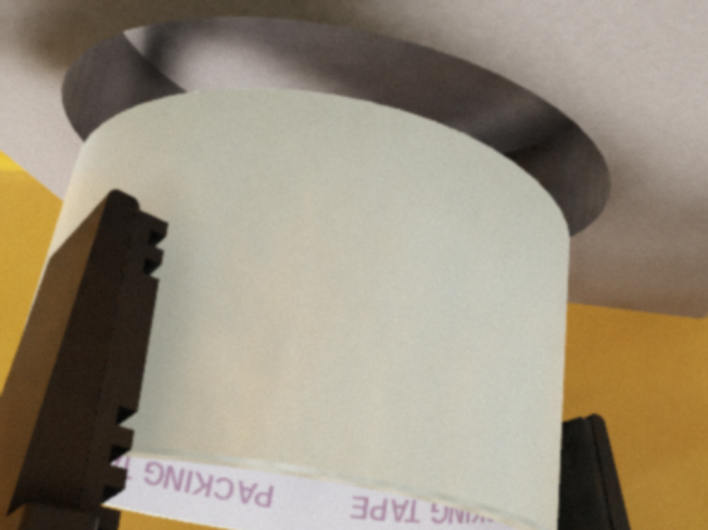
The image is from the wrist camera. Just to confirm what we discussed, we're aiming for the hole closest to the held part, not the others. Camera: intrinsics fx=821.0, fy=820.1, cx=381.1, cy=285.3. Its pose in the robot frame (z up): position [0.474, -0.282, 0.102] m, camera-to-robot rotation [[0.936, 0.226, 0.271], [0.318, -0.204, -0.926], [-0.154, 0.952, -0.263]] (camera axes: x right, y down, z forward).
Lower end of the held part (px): (324,233)
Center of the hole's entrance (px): (337,174)
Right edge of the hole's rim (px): (591,223)
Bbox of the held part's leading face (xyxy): [77, 84, 569, 320]
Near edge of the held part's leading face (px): (348,94)
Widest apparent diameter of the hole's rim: 556 px
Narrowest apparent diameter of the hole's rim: 222 px
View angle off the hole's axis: 67.7°
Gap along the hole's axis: 8 mm
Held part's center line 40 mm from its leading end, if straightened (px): (281,463)
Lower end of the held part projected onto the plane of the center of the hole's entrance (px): (331,191)
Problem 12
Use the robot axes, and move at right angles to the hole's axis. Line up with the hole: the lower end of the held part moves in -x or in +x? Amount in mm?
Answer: -x, 1 mm
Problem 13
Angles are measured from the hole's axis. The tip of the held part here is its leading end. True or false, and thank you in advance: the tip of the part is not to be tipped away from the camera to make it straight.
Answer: True
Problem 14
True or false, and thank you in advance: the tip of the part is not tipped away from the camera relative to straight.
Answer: False
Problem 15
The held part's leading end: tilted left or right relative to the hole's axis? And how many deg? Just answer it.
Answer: Left, 0.7°
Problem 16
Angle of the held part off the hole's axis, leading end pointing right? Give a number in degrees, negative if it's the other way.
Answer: -0.7
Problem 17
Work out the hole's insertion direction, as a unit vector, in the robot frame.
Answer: [0.00, 0.00, -1.00]
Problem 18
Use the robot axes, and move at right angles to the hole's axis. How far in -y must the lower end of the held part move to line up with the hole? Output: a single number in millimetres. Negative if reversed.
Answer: -8
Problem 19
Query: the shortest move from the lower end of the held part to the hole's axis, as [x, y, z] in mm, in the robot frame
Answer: [-1.3, 8.0, 0.0]
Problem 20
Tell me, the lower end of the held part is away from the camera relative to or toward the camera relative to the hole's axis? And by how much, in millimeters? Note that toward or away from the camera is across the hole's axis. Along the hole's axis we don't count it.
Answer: Away, 8 mm
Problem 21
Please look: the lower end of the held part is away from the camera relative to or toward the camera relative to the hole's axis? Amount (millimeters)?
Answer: Away, 8 mm
